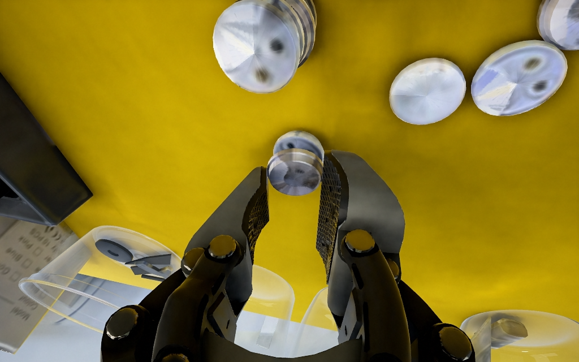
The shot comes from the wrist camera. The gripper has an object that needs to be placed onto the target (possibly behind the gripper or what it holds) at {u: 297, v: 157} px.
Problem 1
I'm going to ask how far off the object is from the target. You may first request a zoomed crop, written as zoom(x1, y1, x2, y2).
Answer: zoom(230, 80, 360, 210)
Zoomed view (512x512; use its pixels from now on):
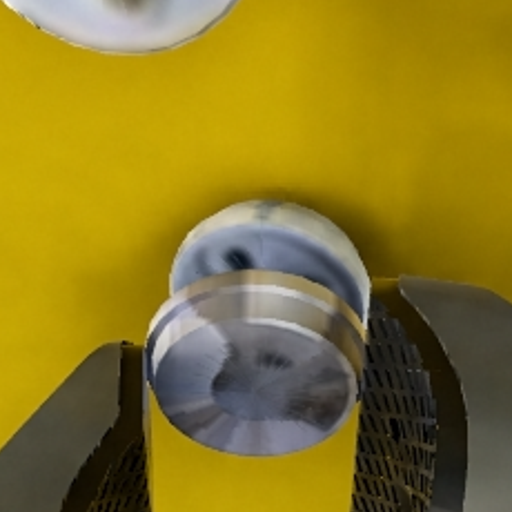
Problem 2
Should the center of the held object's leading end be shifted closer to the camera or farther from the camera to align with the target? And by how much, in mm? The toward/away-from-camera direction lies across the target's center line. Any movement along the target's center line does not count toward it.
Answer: Farther, 4 mm
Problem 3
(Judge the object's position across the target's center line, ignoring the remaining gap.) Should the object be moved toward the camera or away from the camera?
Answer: away from the camera
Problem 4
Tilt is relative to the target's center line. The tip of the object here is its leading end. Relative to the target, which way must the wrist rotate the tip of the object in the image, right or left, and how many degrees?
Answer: Right, 11 degrees
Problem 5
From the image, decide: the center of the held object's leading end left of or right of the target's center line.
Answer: Right
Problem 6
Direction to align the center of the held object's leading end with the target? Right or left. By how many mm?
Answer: Left, 1 mm
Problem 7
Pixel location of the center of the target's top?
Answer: (266, 304)
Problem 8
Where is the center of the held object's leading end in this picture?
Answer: (257, 351)
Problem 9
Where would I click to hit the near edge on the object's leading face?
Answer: (284, 268)
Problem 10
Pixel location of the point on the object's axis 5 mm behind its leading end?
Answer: (255, 382)
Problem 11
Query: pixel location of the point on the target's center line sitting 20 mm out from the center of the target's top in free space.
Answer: (229, 415)
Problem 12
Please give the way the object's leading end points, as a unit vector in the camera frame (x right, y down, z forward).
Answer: [0.05, -0.74, 0.68]
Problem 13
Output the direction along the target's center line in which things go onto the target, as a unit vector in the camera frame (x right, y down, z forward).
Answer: [0.23, -0.69, 0.68]
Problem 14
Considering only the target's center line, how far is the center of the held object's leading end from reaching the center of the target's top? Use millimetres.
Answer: 13 mm
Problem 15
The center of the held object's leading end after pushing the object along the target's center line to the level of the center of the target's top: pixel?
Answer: (279, 282)
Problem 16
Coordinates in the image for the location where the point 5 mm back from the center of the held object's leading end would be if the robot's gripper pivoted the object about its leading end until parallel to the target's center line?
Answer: (247, 380)
